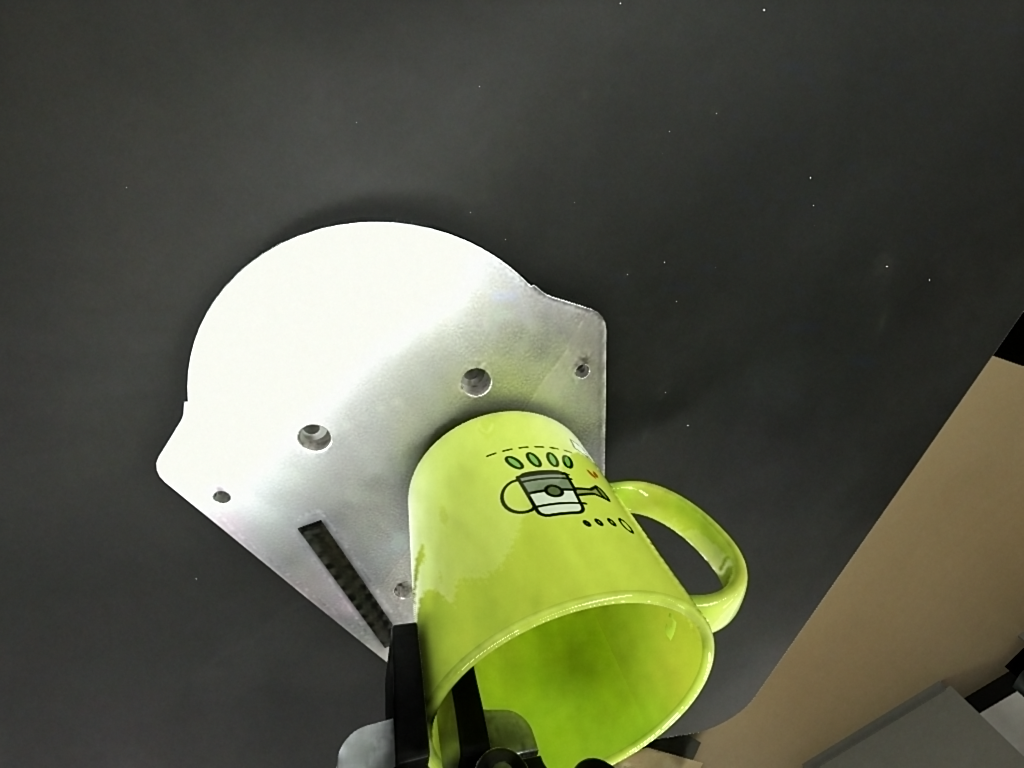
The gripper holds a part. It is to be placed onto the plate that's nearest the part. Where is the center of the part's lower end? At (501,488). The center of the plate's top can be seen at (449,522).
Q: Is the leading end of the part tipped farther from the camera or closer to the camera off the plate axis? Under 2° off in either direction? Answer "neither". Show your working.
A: If it were straight, the part would be seen about 41° from end-on
It's seen about 41° from end-on
Its tail end leans 41 - 41 = 0°
Answer: neither
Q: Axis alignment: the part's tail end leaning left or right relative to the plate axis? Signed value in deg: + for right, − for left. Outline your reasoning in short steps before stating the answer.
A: Leading end at (501,488)
50 mm back along its center line: (531,574)
If it were straight, that would be at (528,576)
The difference has a component of 3.3 px right
At about 2.74 px/mm, that's 3.3 / 2.74 = 1.2 mm
Its tail end leans asin(1.2 / 50) = 1° that way, so its leading end points left
Answer: 1
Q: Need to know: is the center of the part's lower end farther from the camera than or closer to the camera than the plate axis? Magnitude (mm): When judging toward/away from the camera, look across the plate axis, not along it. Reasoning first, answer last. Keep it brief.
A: Leading end at (501,488), plate at (449,522)
Gap along the axis ≈ 5.8 mm
Pushed straight on, it lands at (498,480)
Its miss has a component of 29.5 px closer to the camera
Scale that way ≈ 1.6 px/mm
Offset = 29.5 / 1.6 = 18.4 mm
Answer: 18.4 mm closer
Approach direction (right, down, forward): [-0.22, -0.45, 0.87]
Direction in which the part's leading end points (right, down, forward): [-0.24, -0.43, 0.87]
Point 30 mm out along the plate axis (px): (456,573)
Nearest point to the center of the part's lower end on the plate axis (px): (450,531)
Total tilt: 2°
